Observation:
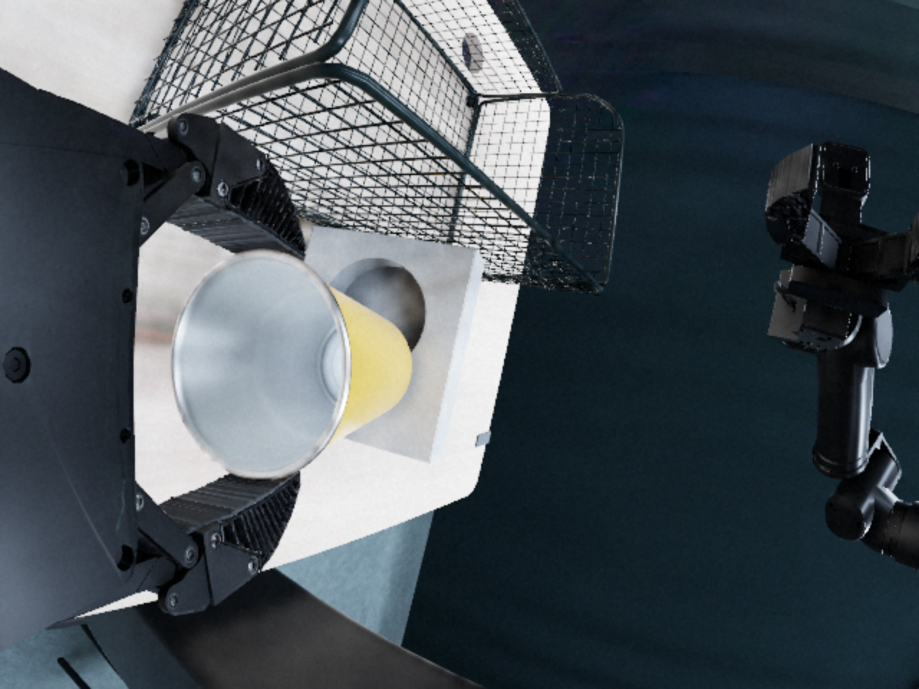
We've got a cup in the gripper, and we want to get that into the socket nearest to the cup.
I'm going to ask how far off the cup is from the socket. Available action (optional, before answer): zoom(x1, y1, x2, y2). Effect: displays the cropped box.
zoom(170, 200, 520, 550)
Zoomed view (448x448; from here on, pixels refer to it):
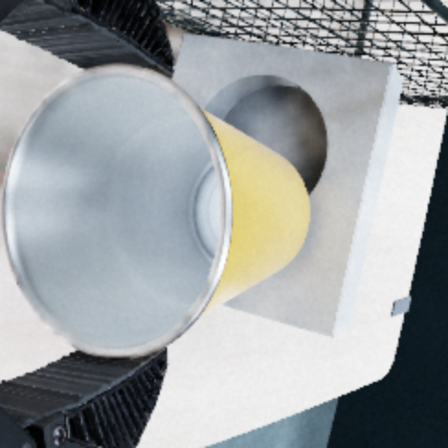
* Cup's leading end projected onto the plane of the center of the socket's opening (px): x=250, y=212
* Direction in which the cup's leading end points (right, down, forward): [0.20, 0.05, 0.98]
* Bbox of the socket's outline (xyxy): [192, 75, 327, 220]
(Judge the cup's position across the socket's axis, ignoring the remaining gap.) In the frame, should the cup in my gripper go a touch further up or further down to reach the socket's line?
up
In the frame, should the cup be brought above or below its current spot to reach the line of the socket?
Above
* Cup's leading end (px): x=248, y=212
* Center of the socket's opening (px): x=256, y=146
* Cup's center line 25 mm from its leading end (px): x=225, y=212
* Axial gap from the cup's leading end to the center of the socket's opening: 1.6 mm
